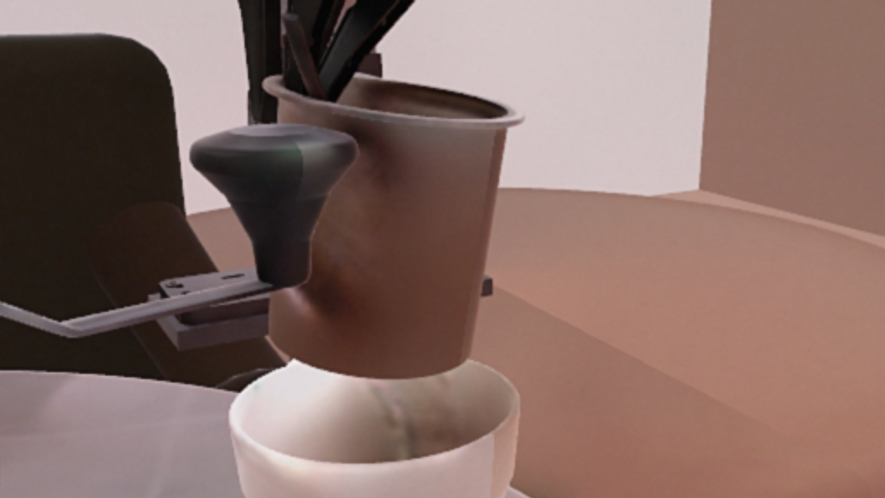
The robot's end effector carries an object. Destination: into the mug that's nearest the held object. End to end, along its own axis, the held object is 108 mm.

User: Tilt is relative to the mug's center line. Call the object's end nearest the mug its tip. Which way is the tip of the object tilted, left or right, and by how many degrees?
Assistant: Left, 8 degrees
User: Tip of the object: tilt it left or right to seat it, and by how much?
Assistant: Right by 8°
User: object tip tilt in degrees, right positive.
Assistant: -8
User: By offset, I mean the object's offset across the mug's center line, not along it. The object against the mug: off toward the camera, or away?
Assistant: away
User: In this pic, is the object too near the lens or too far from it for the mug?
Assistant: Too far
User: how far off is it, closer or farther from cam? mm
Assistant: farther, 4.2 mm
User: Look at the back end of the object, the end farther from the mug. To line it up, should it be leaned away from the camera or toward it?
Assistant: Away
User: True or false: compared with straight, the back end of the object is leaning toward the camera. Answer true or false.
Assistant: true
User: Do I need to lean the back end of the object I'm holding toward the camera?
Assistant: No.
